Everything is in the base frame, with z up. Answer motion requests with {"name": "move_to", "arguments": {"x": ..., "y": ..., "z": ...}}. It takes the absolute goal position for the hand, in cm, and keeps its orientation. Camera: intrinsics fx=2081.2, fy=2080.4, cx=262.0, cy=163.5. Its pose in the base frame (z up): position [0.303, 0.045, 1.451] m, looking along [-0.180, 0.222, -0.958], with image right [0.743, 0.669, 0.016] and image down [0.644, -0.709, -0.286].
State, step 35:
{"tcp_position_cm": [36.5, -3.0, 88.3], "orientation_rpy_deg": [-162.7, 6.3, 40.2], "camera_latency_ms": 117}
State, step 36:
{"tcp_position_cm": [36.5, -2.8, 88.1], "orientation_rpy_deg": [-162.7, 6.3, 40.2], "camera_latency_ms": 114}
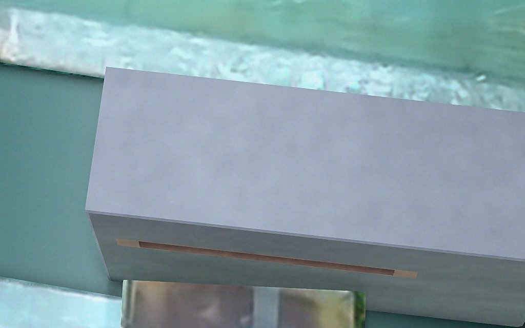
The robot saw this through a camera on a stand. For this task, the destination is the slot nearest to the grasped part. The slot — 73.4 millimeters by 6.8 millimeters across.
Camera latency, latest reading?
114 ms
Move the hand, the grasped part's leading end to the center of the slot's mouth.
{"name": "move_to", "arguments": {"x": 36.5, "y": -1.9, "z": 88.4}}
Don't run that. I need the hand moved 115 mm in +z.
{"name": "move_to", "arguments": {"x": 36.5, "y": -2.8, "z": 99.6}}
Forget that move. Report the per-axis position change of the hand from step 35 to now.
[0.0, 0.2, -0.2]
